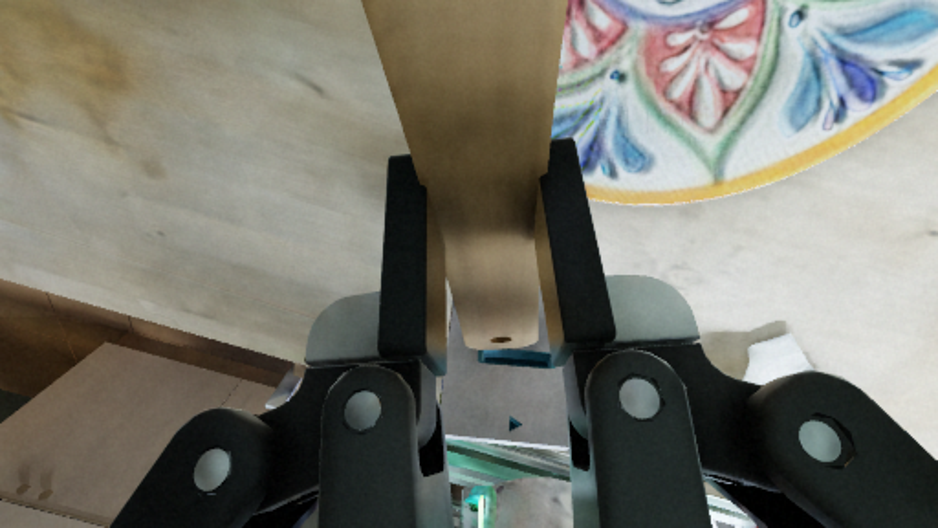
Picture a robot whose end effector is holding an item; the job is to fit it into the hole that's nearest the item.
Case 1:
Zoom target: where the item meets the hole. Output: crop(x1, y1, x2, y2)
crop(390, 220, 580, 410)
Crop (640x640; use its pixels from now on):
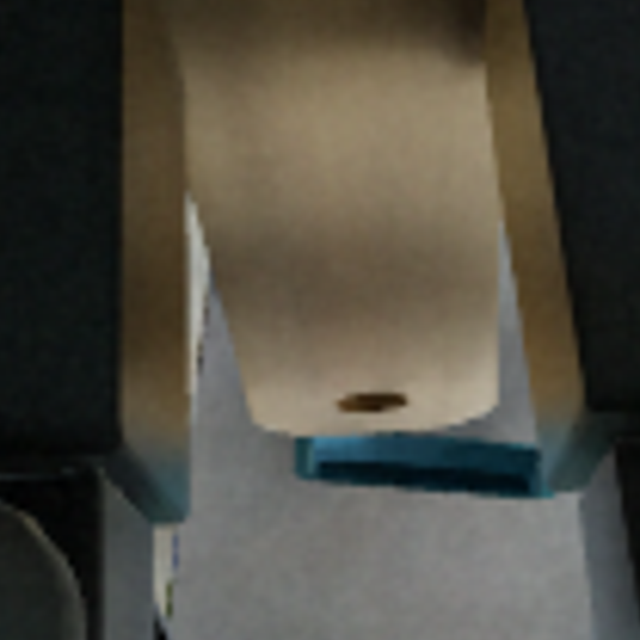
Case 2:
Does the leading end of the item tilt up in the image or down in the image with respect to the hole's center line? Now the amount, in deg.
0 degrees
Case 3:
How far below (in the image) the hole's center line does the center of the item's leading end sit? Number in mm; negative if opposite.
-5
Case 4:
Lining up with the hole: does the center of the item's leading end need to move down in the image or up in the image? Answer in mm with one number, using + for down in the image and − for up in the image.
5
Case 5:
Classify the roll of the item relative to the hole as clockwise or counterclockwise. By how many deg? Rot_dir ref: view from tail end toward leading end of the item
8 degrees counterclockwise
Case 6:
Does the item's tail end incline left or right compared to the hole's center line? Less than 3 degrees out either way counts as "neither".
neither
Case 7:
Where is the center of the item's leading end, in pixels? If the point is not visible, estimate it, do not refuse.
x=373, y=412
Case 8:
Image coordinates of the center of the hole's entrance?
x=425, y=463
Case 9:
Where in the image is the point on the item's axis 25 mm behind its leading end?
x=368, y=348
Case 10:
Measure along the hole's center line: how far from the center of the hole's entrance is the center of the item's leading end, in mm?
Hard to tell when looking along the axis: about 6 to 25 mm. A side view would help.
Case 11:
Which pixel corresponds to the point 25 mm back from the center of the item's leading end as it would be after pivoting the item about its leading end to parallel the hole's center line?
x=373, y=350
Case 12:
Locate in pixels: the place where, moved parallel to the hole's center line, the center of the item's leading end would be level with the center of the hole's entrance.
x=373, y=429
